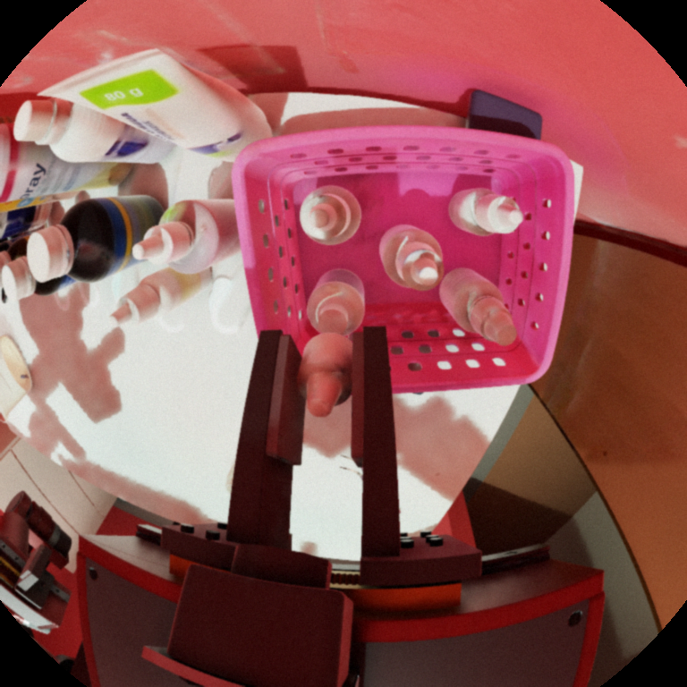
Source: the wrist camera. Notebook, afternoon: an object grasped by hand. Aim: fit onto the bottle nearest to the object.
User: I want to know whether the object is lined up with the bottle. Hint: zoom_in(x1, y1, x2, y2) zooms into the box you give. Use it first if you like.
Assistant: zoom_in(230, 280, 410, 460)
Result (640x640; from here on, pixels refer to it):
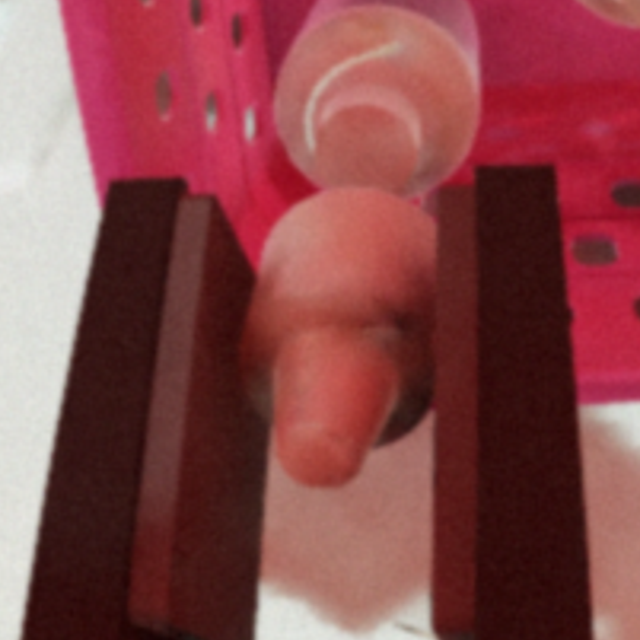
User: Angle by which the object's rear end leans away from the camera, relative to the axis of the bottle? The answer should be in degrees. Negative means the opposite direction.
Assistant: +1
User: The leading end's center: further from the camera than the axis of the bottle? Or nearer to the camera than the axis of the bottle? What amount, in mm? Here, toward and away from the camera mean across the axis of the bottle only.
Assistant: nearer, 1.6 mm
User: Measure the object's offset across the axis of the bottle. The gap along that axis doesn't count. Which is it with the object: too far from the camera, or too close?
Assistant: Too close to the camera, 1.6 mm.
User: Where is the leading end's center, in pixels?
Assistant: x=359, y=274
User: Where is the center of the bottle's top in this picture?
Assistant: x=364, y=154
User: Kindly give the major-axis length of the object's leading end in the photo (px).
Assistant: 197 px
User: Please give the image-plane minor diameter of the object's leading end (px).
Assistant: 168 px
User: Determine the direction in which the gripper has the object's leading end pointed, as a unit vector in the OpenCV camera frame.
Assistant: [0.08, -0.46, 0.88]
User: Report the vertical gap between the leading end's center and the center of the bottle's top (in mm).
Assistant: 33.8 mm
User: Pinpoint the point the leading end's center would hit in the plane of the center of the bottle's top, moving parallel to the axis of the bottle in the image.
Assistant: x=385, y=146
